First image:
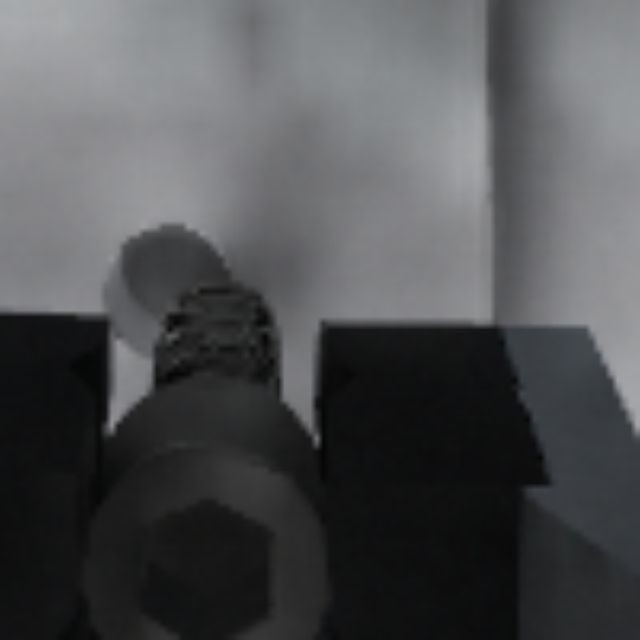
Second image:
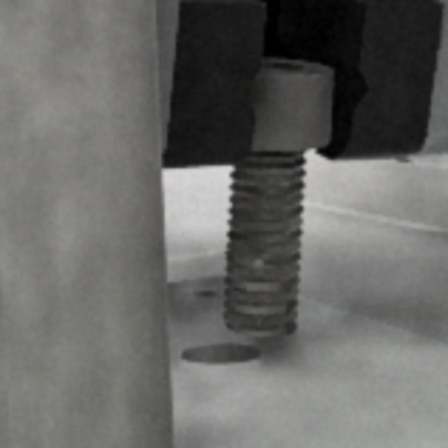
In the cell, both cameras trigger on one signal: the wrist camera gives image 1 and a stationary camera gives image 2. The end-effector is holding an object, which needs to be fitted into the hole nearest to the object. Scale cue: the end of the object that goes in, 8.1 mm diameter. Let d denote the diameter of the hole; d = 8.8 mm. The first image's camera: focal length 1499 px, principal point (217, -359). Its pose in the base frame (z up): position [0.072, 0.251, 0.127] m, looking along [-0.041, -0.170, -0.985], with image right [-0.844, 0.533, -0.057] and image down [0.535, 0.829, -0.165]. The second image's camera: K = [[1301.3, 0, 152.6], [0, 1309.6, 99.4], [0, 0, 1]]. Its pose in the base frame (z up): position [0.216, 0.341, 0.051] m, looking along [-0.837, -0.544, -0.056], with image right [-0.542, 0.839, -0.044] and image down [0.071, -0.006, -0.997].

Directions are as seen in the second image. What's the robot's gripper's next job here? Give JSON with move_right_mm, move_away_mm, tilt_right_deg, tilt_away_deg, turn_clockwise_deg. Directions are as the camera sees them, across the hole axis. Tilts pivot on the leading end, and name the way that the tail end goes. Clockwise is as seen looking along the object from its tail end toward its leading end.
{"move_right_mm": -4.3, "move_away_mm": 0.1, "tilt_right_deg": -5, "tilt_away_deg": 5, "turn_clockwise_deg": 0}

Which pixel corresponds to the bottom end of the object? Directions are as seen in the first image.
(218, 336)

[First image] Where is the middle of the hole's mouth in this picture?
(168, 292)

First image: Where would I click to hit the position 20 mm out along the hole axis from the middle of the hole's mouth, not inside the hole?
(136, 383)

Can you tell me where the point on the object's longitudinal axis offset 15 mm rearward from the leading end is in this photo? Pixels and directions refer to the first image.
(213, 443)

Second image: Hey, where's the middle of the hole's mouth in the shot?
(221, 352)

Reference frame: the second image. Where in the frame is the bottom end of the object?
(259, 325)

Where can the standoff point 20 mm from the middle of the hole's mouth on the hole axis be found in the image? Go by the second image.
(213, 169)

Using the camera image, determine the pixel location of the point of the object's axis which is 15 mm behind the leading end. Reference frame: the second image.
(266, 189)

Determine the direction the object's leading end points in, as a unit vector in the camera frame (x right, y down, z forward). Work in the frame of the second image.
[-0.04, 0.99, 0.15]

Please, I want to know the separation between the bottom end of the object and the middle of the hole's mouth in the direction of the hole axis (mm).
2.9 mm

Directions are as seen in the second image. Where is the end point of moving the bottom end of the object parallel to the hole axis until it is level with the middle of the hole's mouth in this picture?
(260, 351)

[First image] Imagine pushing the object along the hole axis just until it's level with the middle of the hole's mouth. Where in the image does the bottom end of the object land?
(220, 324)
